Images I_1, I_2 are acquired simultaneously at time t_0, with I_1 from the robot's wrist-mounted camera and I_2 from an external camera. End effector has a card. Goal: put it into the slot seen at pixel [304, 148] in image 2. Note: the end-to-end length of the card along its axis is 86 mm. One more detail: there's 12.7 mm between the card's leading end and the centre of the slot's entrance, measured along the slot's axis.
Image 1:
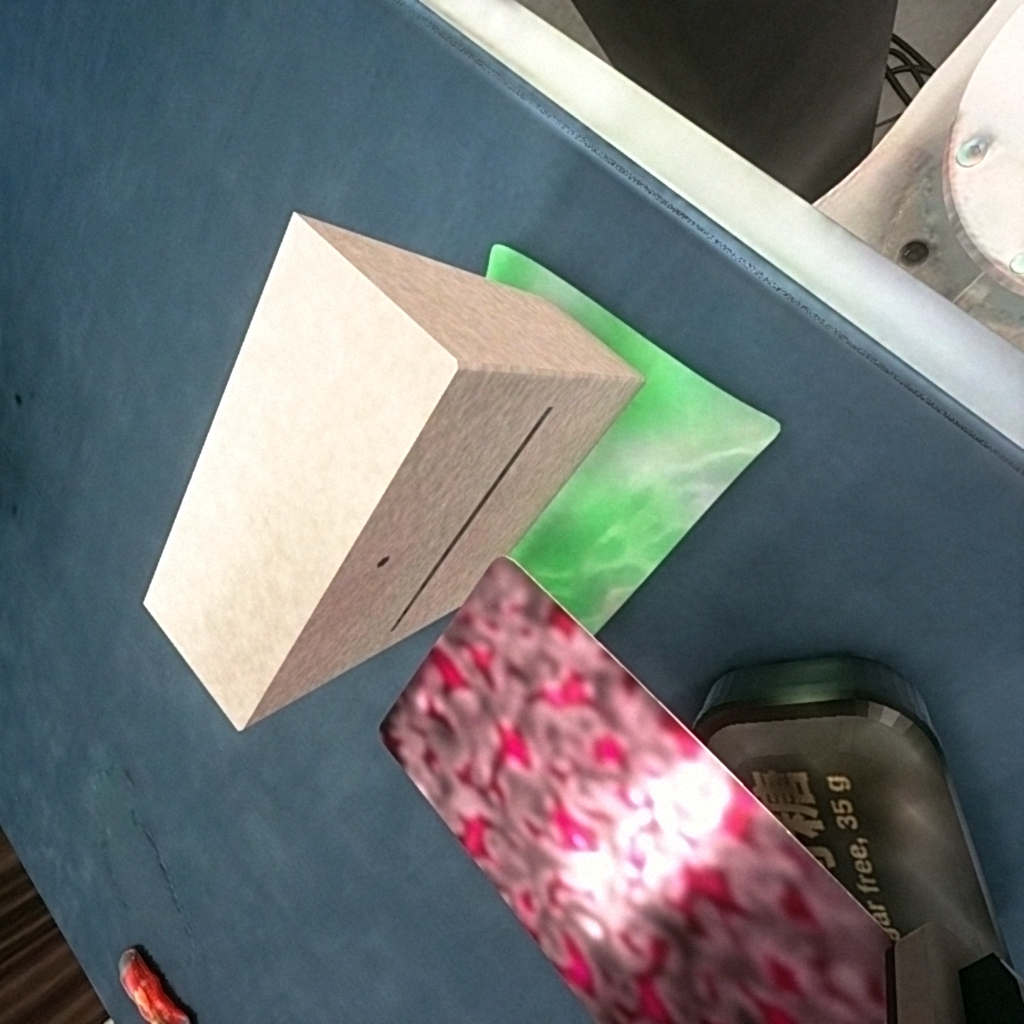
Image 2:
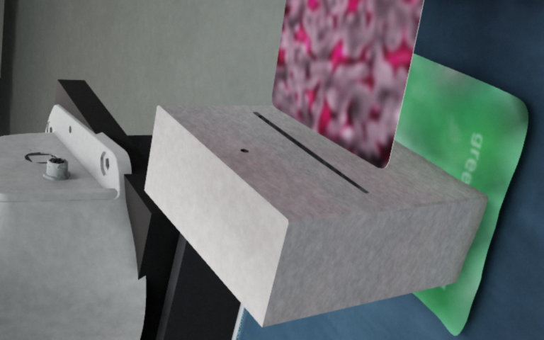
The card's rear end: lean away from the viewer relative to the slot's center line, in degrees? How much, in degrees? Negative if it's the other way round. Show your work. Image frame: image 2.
If it were straight, the card would be seen about 71° from end-on
It's seen about 70° from end-on
Its rear end leans 71 - 70 = 1° toward the viewer, so its leading end points away from the viewer
Final answer: -1
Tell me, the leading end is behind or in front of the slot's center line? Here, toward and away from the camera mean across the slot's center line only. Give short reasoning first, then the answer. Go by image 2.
Image 2: leading end at x=322, y=135, slot at x=304, y=148
Image 1: leading end at x=431, y=650, slot at x=460, y=533
Let g be the gap along the axis, d the offset away from image 2's camera, and s the offset to the right in image 2
s ≈ 4.4 mm
In image 2 it looks 5.1 mm out along the axis: 0.94 g + 0.34 d = 5.1
In image 1 it looks -20.5 mm across the axis (right is positive): 0.99 d - 0.15 s = -20.5
Solving: g = 12.7 mm, d = -20.0 mm
Final answer: In front
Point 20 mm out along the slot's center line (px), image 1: x=528, y=602
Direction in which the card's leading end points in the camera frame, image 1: [-0.68, -0.65, 0.34]
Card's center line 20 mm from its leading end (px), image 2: x=332, y=69
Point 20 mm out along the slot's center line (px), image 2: x=318, y=91
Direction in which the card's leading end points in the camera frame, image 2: [-0.12, 0.91, 0.39]
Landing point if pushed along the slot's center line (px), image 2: x=312, y=173
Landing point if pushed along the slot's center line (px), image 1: x=390, y=604
